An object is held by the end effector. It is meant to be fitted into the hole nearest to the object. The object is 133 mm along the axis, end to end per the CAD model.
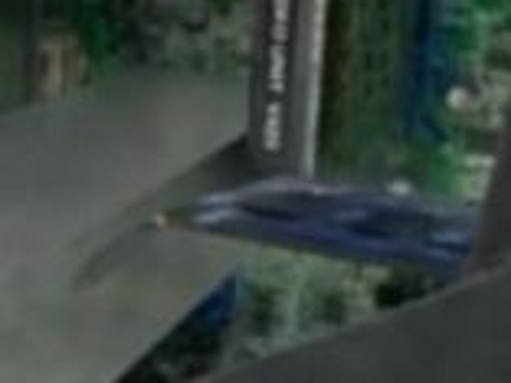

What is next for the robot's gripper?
Swing the object's back end 3° toward the top of the picture and 16° to the far side, pivoting on its leading end. Move the object 9.3 mm toward the bottom of the picture and 0.7 mm to the near side. Then guide it straight in.

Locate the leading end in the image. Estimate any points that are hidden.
(225, 196)

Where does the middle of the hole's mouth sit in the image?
(118, 253)

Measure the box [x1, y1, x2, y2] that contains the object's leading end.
[156, 173, 284, 223]

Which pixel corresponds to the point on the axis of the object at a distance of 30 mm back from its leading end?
(428, 234)

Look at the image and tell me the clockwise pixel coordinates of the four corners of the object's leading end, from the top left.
(156, 213), (284, 173), (284, 181), (156, 223)

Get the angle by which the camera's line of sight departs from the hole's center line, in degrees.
70°

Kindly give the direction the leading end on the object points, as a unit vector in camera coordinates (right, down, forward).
[-0.93, -0.16, 0.34]

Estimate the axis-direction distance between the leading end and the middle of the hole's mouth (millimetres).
13.1 mm

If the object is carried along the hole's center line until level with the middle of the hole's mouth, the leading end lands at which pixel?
(130, 184)
